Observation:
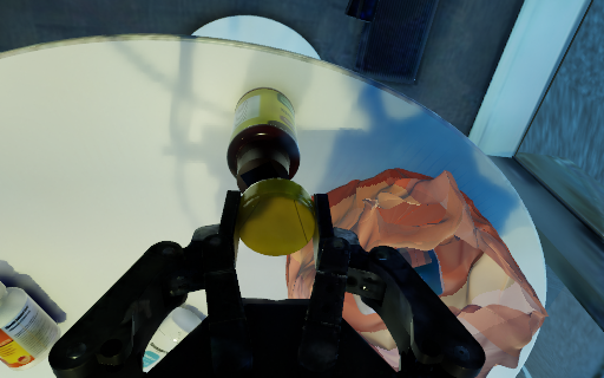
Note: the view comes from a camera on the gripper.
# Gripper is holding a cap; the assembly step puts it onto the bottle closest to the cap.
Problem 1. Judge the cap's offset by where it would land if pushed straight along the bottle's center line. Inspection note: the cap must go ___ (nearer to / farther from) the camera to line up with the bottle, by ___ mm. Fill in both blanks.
Farther from, 5.3 mm

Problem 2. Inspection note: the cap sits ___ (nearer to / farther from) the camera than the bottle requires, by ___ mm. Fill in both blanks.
Nearer to, 5.3 mm

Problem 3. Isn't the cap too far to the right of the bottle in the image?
Yes
